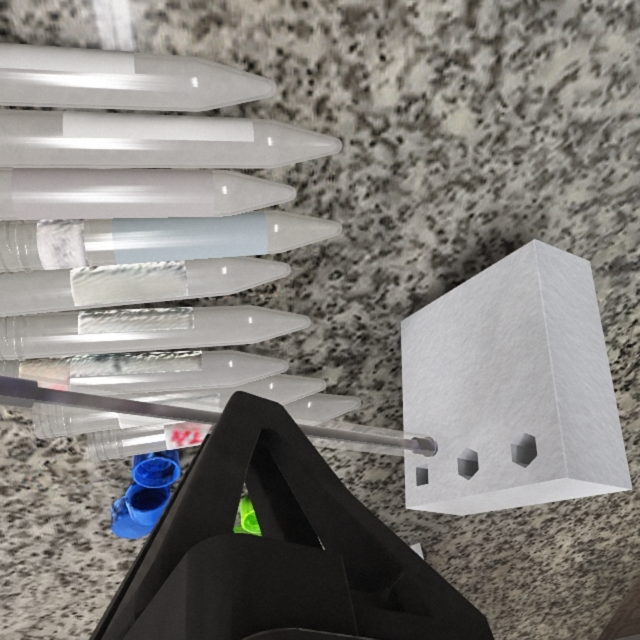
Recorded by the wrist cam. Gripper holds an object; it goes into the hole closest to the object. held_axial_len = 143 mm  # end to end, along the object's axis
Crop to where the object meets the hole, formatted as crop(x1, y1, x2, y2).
crop(320, 390, 480, 550)
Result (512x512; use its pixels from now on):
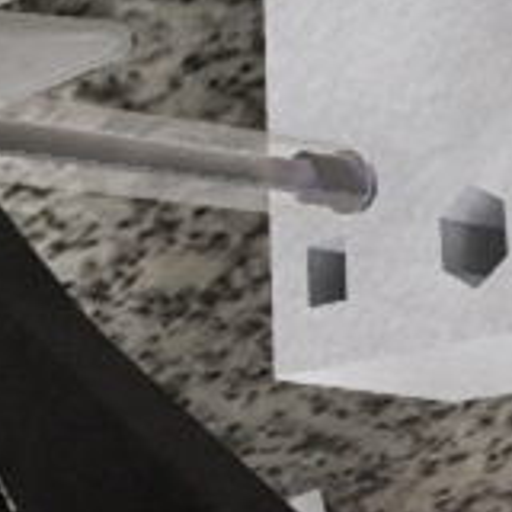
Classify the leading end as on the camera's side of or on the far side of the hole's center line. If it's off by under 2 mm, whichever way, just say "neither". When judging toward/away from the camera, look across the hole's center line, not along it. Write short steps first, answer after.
Leading end at [357, 184], hole at [472, 235]
Gap along the axis ≈ 13.8 mm
Pushed straight in, it lands at [459, 202]
Its miss has a component of 17.6 px away from the camera
Scale that way ≈ 6.34 px/mm
Offset = 17.6 / 6.34 = 2.8 mm
Final answer: far side
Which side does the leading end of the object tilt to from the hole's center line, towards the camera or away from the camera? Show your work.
If it were straight, the object would be seen about 52° from end-on
It's seen about 43° from end-on
Its tail end leans 52 - 43 = 9° towards the camera, so its leading end points away from the camera
Final answer: away
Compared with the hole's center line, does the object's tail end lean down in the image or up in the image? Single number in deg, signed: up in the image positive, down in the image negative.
-2
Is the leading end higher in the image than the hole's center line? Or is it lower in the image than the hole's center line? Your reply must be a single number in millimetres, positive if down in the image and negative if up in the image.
-3.2
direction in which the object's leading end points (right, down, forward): [0.79, 0.21, 0.57]
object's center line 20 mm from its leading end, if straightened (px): [198, 155]
